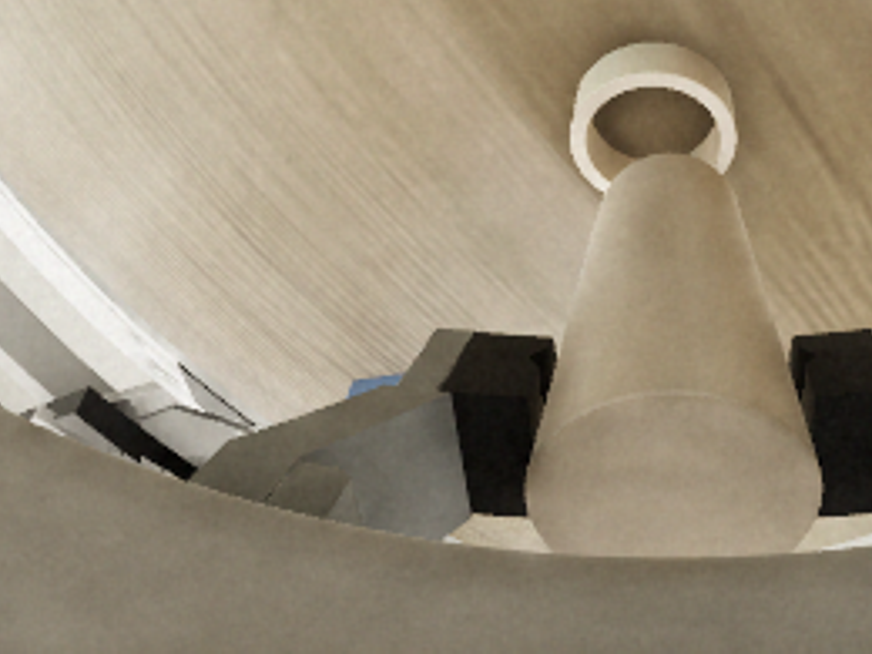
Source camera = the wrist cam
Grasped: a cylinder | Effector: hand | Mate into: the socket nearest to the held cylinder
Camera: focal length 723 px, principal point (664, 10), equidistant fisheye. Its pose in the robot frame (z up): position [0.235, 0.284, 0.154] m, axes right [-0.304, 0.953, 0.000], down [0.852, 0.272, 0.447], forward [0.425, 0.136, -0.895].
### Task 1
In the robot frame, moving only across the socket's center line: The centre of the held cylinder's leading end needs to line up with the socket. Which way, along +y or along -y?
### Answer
-y
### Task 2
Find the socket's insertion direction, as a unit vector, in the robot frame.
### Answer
[0.00, 0.00, -1.00]
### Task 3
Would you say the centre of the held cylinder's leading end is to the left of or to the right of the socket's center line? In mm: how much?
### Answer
Right, 4 mm
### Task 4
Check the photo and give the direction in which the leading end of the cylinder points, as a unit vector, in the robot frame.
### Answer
[0.37, 0.13, -0.92]
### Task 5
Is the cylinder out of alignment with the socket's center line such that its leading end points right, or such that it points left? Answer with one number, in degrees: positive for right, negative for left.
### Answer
+1
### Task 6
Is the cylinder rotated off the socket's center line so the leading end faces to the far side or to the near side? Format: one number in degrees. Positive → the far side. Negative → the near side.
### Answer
+23
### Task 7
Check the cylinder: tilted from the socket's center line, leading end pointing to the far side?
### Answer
Yes
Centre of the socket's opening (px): (652, 143)
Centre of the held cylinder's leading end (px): (668, 219)
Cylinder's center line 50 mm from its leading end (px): (668, 334)
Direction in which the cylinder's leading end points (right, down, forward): [0.01, -0.06, 1.00]
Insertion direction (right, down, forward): [0.00, -0.45, 0.89]
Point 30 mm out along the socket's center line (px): (650, 229)
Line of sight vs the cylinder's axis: 20°
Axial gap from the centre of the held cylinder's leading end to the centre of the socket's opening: 28 mm
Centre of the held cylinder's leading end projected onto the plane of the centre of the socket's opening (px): (668, 140)
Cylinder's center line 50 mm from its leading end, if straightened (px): (670, 424)
